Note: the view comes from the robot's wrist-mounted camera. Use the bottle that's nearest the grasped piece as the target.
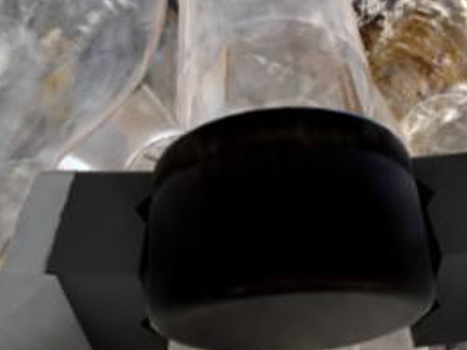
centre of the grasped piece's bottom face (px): (282, 181)
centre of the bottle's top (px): (282, 165)
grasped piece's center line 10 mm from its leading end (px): (287, 261)
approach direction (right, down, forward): [-0.04, -0.50, 0.87]
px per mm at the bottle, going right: 7.8
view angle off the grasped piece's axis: 61°
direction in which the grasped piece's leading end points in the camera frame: [-0.04, -0.76, 0.65]
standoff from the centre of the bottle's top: 7 mm
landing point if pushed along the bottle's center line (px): (278, 147)

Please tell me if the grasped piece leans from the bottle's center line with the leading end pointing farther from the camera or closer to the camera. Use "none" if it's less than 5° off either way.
closer

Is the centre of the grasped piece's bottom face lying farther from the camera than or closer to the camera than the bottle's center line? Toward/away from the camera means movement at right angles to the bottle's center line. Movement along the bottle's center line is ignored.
closer

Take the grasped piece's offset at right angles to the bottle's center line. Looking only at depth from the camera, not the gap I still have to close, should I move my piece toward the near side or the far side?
Toward the far side.

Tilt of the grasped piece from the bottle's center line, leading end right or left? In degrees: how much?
2° right
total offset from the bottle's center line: 3 mm
